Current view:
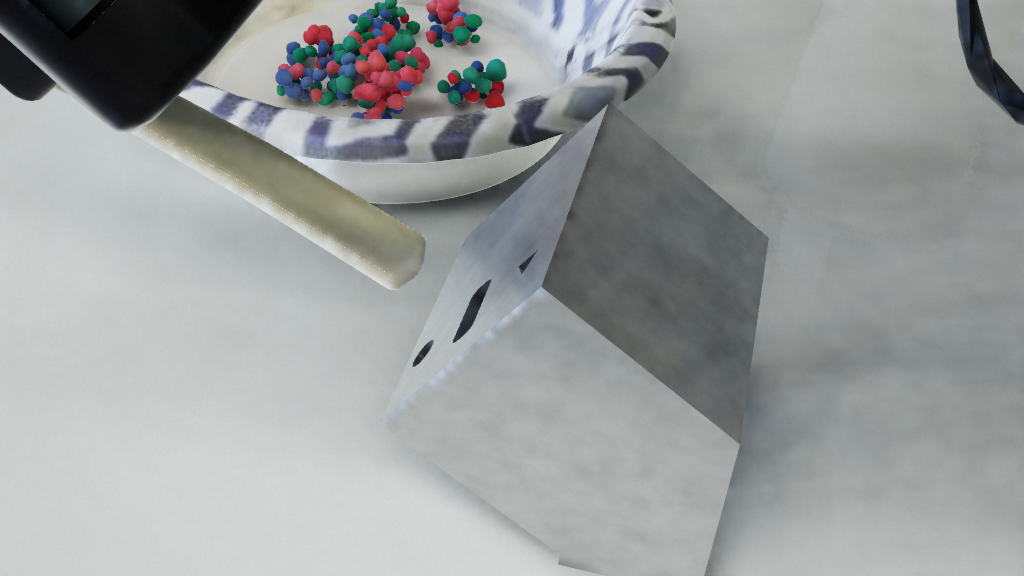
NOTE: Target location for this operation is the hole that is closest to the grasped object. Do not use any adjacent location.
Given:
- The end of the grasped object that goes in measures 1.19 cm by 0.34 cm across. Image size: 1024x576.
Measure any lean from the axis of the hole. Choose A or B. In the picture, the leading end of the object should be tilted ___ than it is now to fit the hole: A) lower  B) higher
A
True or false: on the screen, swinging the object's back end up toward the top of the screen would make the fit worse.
False
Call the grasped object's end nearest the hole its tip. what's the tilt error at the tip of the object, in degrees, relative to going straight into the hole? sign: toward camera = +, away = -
+7°
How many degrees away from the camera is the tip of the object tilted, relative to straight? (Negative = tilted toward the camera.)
-7°
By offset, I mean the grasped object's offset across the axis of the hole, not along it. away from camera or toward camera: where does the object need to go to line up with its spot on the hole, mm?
away from camera, 3.5 mm
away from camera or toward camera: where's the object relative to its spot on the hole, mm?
toward camera, 3.5 mm
